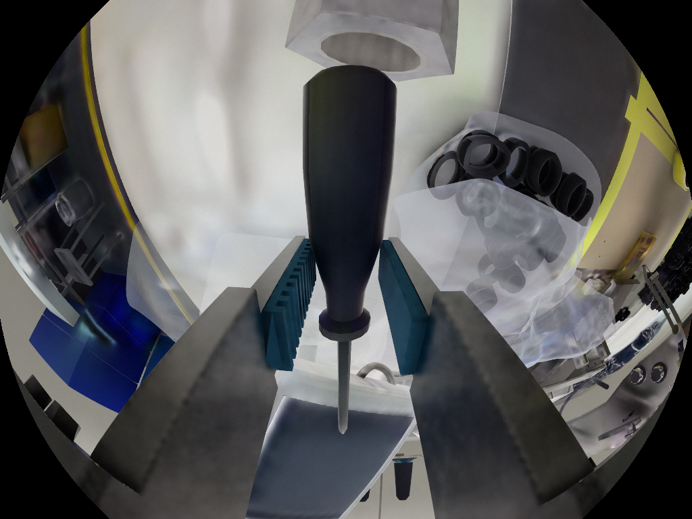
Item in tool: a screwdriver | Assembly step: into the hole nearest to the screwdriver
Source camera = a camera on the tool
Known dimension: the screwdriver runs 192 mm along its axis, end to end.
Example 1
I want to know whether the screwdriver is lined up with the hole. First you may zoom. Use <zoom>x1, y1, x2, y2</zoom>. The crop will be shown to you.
<zoom>160, 0, 590, 430</zoom>
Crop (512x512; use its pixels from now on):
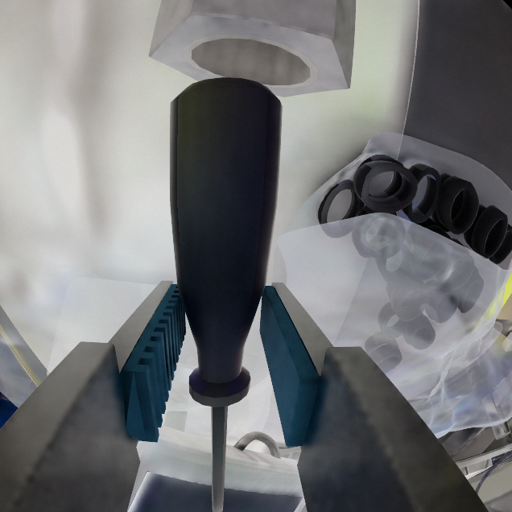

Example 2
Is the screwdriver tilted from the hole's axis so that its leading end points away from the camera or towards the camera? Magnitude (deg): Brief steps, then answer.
If it were straight, the screwdriver would be seen about 71° from end-on
It's seen about 71° from end-on
Its rear end leans 71 - 71 = 0°
Final answer: 0°

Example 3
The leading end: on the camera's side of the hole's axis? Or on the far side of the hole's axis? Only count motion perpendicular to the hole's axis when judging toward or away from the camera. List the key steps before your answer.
Leading end at (228, 89), hole at (251, 64)
Gap along the axis ≈ 11.1 mm
Pushed straight in, it lands at (234, 53)
Its miss has a component of 8.4 px towards the camera
Scale that way ≈ 1.4 px/mm
Offset = 8.4 / 1.4 = 6.0 mm
Final answer: Camera's side

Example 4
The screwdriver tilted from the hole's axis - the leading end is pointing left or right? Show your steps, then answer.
Leading end at (228, 89)
50 mm back along its center line: (225, 273)
If it were straight, that would be at (203, 270)
The difference has a component of 21.5 px right
At about 3.63 px/mm, that's 21.5 / 3.63 = 5.9 mm
Its rear end leans asin(5.9 / 50) = 7° that way, so its leading end points left
Final answer: Left

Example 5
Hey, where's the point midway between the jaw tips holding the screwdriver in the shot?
(221, 308)

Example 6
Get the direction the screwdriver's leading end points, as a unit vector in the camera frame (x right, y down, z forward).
[0.02, -0.91, -0.41]

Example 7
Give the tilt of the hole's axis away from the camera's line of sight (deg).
66°

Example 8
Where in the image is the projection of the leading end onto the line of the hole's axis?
(246, 98)
